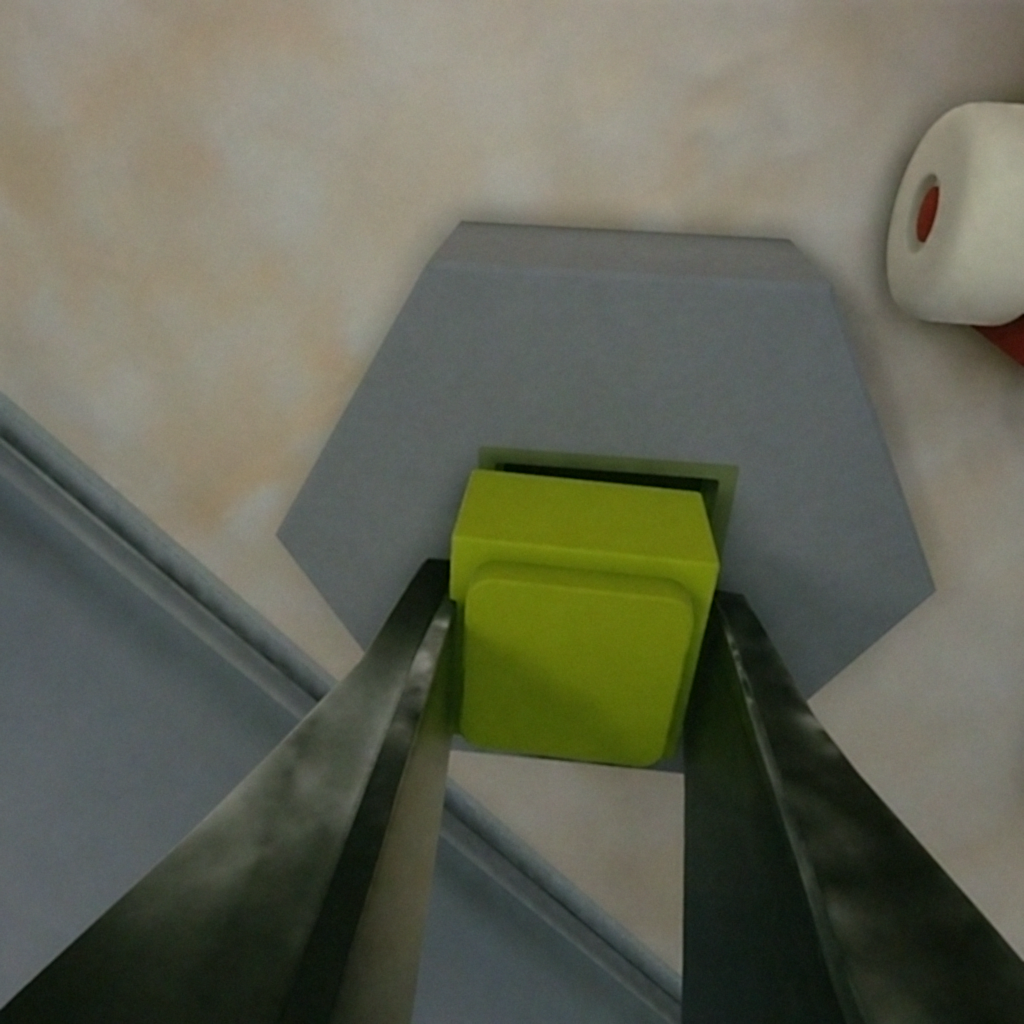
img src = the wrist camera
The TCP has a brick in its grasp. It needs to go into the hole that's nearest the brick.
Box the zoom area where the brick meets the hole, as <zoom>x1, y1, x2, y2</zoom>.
<zoom>370, 320, 790, 740</zoom>
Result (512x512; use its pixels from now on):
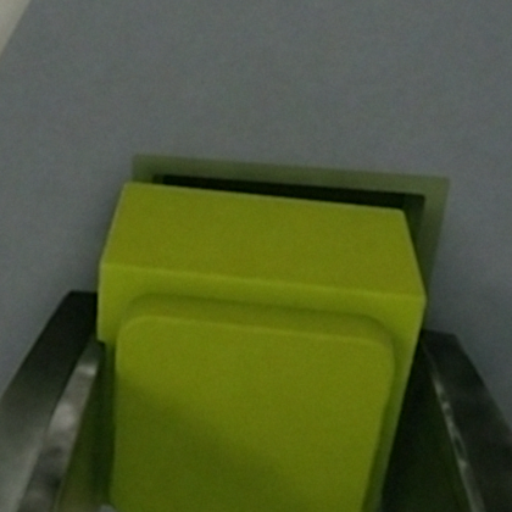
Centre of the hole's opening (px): [276, 297]
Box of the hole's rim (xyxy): [146, 173, 426, 407]
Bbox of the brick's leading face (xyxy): [113, 180, 404, 428]
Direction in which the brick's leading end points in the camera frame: [0.09, -0.47, 0.88]
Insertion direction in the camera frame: [0.10, -0.50, 0.86]
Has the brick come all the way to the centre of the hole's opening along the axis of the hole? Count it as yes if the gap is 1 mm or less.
No
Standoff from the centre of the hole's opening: 6 mm
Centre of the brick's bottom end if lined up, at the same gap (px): [275, 323]
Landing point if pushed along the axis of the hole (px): [250, 285]
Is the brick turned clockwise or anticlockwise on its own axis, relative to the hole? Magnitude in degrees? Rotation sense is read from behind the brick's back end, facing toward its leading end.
Clockwise, 2°
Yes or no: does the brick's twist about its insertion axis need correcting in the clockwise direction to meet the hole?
No
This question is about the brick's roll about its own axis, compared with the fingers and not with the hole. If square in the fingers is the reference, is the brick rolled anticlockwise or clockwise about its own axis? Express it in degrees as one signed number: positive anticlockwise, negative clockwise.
-1
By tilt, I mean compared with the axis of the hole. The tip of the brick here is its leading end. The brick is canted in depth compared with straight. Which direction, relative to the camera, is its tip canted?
Away from the camera
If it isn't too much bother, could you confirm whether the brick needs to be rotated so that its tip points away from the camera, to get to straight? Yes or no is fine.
No
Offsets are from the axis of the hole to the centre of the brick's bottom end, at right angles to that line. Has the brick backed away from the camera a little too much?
No
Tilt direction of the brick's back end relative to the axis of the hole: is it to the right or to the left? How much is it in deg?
Right, 1°
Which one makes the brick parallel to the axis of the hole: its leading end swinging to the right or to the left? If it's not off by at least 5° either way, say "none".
none
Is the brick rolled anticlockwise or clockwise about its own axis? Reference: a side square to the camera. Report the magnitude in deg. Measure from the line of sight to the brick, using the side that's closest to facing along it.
Clockwise, 4°
